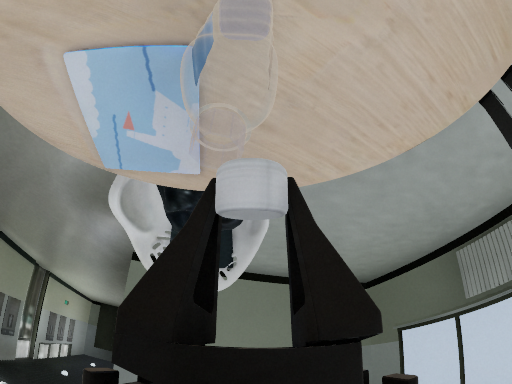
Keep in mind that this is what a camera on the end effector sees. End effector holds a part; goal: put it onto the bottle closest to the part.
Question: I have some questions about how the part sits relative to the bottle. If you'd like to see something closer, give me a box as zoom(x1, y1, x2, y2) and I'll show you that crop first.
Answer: zoom(110, 20, 350, 260)
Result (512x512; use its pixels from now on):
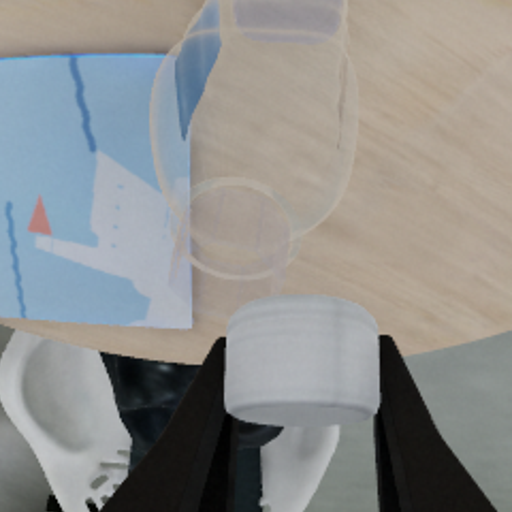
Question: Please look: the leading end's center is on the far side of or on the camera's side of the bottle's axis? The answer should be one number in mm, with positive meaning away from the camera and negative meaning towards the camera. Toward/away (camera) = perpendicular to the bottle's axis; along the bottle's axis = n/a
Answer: 1
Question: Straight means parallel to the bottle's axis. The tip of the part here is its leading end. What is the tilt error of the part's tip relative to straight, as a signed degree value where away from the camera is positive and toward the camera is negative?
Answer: -20°
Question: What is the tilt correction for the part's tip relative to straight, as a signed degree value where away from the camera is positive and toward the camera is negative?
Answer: +20°
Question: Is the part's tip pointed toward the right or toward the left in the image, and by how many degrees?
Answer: Toward the left, 4°
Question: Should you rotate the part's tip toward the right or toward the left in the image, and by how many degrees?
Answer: Toward the right, 4°
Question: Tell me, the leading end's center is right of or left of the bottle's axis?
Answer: Right
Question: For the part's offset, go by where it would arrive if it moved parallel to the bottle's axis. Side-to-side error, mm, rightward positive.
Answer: 18 mm
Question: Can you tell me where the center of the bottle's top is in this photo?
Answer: (224, 282)
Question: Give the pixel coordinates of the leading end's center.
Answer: (302, 317)
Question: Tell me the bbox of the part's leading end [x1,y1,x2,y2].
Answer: [230, 291, 375, 338]
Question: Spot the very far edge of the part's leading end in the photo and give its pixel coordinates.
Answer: (294, 338)
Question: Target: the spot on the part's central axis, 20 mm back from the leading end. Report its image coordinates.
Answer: (301, 409)
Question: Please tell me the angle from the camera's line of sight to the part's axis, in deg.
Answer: 71°
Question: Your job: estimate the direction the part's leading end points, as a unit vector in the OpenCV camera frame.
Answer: [0.01, -0.97, 0.24]
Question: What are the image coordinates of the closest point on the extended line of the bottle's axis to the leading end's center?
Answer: (220, 306)
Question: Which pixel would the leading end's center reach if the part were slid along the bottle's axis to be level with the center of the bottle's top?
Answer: (304, 292)
